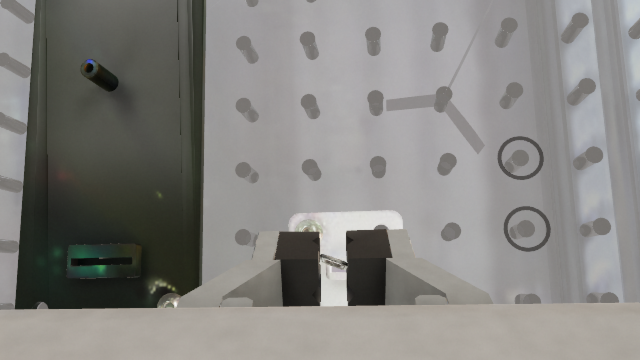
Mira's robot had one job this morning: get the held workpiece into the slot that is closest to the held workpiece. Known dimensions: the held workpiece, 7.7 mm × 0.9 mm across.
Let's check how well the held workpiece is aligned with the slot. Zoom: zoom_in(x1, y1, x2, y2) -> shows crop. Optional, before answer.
zoom_in(280, 220, 380, 320)
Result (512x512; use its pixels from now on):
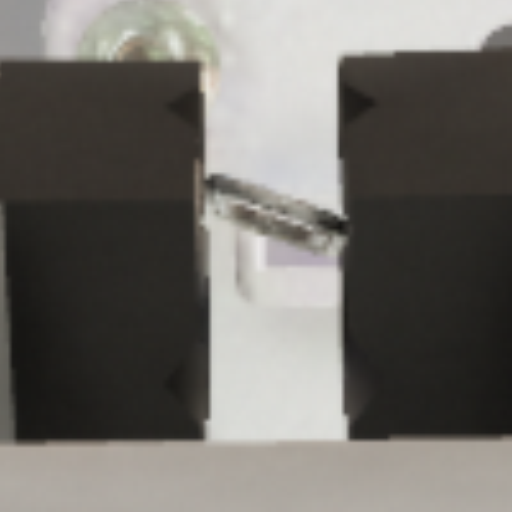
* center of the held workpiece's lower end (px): (271, 230)
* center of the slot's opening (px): (329, 250)
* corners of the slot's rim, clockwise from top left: (254, 234), (403, 230), (404, 266), (255, 269)
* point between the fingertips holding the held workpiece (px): (272, 175)
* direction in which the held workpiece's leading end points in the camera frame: [0.03, 0.18, 0.98]
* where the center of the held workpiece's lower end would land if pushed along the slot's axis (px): (322, 244)

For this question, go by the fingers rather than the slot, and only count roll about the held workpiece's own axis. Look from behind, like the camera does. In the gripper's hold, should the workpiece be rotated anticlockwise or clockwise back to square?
It should be rotated anticlockwise by 21 degrees.

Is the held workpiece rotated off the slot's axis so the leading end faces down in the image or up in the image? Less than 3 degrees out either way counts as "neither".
neither

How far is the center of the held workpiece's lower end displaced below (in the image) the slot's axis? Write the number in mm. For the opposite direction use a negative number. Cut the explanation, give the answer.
0

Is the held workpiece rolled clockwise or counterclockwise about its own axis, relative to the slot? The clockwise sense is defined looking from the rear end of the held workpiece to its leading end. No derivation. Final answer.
clockwise

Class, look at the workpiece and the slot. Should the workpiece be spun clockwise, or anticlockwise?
anticlockwise

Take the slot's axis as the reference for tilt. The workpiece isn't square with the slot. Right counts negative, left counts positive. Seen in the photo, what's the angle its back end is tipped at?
-5°
